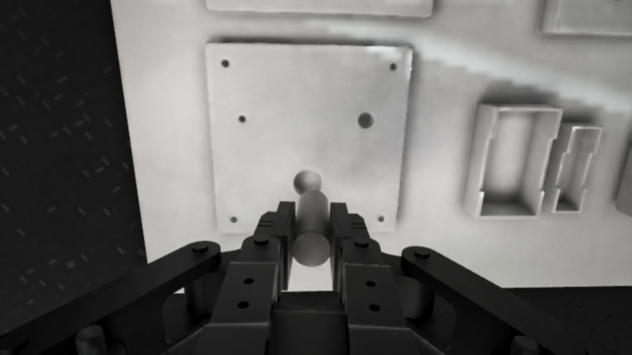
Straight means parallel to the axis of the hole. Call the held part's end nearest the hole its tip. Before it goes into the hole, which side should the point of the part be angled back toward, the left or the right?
It should be angled back toward the left.
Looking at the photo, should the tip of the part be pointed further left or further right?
It should be pointed further left.
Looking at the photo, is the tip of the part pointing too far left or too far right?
It's pointing too far right.
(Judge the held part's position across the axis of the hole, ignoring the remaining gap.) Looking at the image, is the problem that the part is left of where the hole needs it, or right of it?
It's right of it.
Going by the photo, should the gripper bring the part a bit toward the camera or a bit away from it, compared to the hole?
A bit toward the camera, 3.1 mm.
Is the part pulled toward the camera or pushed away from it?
pushed
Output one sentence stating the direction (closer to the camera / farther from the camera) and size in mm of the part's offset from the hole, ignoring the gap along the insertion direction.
The part is 3.1 mm farther from the camera.
